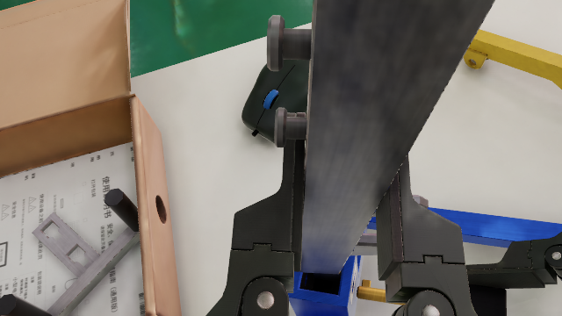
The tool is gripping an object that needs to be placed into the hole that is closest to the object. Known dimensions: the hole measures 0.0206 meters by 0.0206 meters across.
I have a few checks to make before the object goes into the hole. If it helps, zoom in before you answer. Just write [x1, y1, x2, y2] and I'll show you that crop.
[220, 126, 410, 316]
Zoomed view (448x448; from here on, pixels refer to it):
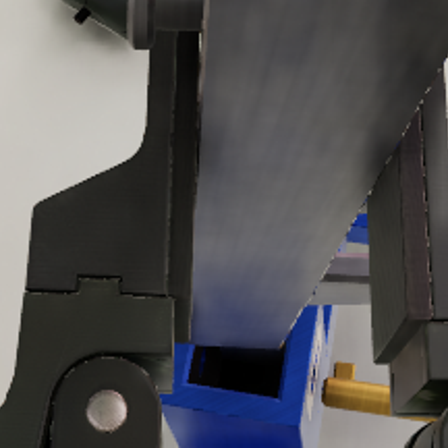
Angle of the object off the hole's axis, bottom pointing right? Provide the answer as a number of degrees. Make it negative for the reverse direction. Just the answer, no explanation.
-5.0
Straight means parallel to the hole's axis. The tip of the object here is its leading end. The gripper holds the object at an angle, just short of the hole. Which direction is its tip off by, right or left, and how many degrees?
Left, 5.0 degrees
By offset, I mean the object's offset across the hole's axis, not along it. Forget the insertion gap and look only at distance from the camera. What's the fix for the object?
Move it toward the camera.
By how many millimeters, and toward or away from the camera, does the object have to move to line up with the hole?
2.1 mm toward the camera.
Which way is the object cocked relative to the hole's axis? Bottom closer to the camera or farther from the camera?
Farther
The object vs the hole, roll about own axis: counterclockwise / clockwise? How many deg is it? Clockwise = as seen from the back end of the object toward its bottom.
Counterclockwise, 8.5°
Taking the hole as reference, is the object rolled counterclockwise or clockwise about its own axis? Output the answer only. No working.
Counterclockwise
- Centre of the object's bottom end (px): (235, 299)
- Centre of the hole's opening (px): (239, 345)
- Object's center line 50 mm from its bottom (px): (248, 247)
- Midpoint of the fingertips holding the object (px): (287, 10)
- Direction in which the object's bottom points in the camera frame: [0.02, 0.35, 0.94]
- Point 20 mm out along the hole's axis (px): (231, 313)
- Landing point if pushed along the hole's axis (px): (243, 334)
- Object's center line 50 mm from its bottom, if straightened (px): (209, 196)
